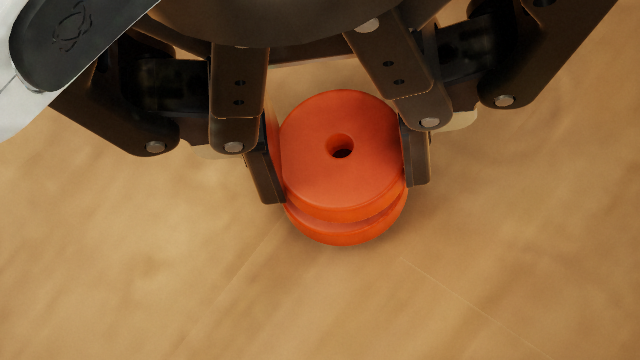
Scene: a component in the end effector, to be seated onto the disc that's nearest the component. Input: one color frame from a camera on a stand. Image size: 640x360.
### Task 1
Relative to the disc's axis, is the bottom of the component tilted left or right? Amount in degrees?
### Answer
Left, 1°

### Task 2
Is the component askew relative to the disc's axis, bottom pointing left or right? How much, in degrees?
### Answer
Left, 1°

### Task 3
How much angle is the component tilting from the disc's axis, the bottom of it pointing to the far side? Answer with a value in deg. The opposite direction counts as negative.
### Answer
-1

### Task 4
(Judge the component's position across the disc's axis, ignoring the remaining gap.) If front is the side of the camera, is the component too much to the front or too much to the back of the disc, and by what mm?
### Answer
Too much to the back, 1.6 mm.

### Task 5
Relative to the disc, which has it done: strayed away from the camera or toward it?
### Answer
away

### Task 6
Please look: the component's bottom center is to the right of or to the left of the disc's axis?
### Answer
Right

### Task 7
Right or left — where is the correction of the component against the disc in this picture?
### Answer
Left

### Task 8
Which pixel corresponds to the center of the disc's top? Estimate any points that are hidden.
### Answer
(340, 173)

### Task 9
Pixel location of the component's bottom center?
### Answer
(344, 163)

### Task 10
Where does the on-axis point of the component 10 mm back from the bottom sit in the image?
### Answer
(340, 148)

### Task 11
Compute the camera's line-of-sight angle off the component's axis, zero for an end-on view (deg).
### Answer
25°

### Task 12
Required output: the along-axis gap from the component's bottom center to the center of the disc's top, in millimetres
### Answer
2.5 mm

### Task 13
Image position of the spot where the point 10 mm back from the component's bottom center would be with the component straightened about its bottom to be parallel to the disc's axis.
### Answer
(340, 148)

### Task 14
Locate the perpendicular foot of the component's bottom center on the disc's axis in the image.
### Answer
(339, 170)

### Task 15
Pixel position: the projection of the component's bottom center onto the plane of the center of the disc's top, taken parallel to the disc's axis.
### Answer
(344, 166)
